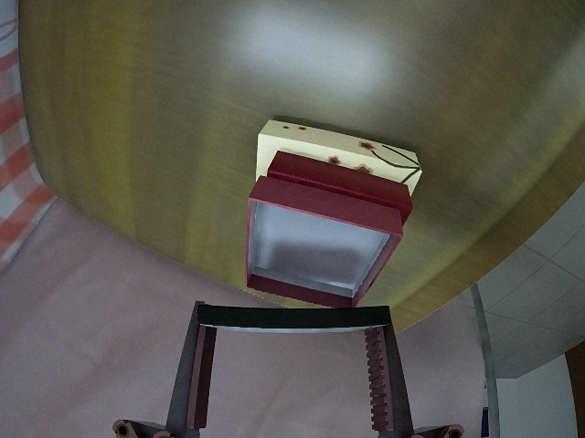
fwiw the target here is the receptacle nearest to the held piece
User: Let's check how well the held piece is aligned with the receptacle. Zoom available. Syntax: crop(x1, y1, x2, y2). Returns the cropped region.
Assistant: crop(200, 148, 490, 438)
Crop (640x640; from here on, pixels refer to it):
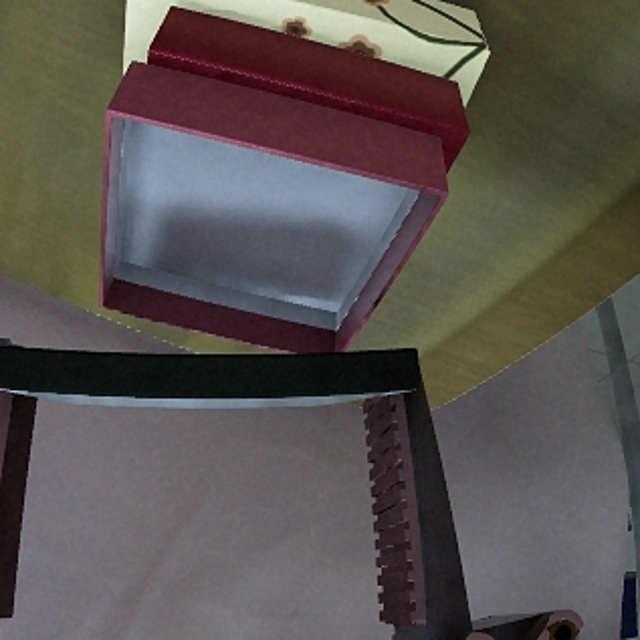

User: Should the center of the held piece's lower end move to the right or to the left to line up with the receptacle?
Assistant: Right

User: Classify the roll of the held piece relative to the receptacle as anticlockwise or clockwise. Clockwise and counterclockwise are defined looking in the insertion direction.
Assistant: Anticlockwise

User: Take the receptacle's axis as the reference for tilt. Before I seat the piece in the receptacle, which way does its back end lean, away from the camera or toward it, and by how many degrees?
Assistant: Away from the camera, by 22 degrees.

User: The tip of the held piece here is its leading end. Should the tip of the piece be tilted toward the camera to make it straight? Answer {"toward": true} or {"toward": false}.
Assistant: {"toward": false}

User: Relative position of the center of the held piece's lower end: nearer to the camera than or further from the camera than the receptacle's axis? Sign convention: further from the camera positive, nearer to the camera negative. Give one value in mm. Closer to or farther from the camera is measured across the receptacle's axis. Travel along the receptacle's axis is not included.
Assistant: 0.5

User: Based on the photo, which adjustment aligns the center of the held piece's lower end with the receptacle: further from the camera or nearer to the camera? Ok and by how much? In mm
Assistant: Nearer, 0.5 mm
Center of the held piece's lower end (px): x=201, y=371
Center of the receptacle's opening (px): x=244, y=263
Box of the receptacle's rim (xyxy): [102, 113, 443, 361]
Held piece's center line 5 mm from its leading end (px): x=201, y=392
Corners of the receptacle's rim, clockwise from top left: x=110, y=113, x=443, y=196, x=334, y=361, x=102, y=306
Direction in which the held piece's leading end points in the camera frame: [0.00, -0.90, 0.43]
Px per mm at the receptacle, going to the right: 3.7
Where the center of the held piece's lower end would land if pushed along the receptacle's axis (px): x=226, y=261
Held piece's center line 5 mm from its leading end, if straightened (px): x=197, y=390
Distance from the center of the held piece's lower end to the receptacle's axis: 5.0 mm
